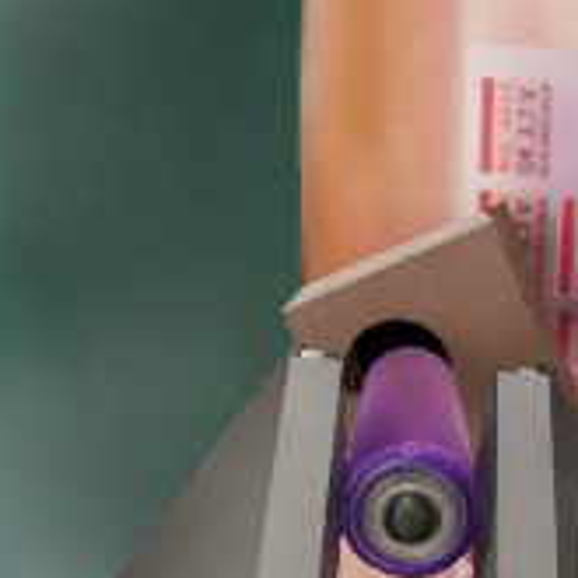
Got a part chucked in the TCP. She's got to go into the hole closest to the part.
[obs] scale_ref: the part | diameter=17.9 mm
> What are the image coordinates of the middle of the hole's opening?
(397, 372)
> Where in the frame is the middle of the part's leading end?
(410, 390)
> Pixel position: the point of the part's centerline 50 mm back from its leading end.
(409, 478)
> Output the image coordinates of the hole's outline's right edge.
(452, 372)
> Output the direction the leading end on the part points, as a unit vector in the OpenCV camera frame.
[-0.06, -0.11, 0.99]
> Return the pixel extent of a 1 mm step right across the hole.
5.0
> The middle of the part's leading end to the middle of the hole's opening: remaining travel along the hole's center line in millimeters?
Can't tell exactly when looking along the axis: probably 1 to 20 mm. A look from the side would help.
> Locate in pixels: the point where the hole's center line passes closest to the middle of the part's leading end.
(396, 379)
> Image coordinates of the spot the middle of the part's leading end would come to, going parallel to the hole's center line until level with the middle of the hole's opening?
(410, 383)
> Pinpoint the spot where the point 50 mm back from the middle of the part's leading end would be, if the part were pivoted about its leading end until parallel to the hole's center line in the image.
(408, 481)
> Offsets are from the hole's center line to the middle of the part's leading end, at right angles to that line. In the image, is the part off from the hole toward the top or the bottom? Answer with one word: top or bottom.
bottom
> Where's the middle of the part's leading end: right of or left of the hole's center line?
right
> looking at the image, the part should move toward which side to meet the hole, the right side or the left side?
the left side
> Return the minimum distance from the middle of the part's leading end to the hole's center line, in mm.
3 mm
